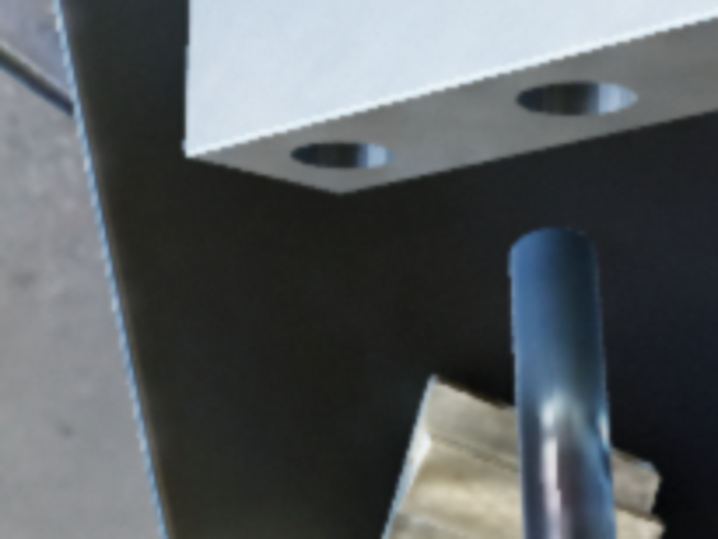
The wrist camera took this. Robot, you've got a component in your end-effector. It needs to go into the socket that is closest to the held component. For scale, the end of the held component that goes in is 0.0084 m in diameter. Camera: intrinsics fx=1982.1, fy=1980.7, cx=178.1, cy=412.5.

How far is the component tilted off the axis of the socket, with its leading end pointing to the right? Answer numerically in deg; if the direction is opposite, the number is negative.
-3
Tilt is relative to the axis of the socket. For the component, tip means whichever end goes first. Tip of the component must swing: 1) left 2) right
2
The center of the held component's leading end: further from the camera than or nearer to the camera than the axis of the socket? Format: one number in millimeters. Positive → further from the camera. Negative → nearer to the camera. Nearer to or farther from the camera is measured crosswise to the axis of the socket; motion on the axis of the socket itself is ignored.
-2
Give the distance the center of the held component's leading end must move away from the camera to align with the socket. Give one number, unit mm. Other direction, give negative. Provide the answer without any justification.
+2
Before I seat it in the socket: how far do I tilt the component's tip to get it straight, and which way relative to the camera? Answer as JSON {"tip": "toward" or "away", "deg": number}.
{"tip": "toward", "deg": 25}
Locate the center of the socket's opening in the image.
(575, 99)
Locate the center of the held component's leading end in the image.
(552, 251)
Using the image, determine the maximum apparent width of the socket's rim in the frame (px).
121
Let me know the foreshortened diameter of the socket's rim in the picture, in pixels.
33
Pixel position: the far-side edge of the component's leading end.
(553, 276)
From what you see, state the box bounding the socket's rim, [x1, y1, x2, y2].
[516, 82, 636, 115]
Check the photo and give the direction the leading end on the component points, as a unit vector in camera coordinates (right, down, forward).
[0.05, -0.85, 0.53]
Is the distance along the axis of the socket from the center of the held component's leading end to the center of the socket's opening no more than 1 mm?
No
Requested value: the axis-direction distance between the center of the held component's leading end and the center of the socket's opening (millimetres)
16
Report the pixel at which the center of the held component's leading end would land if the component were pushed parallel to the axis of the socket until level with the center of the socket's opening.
(554, 94)
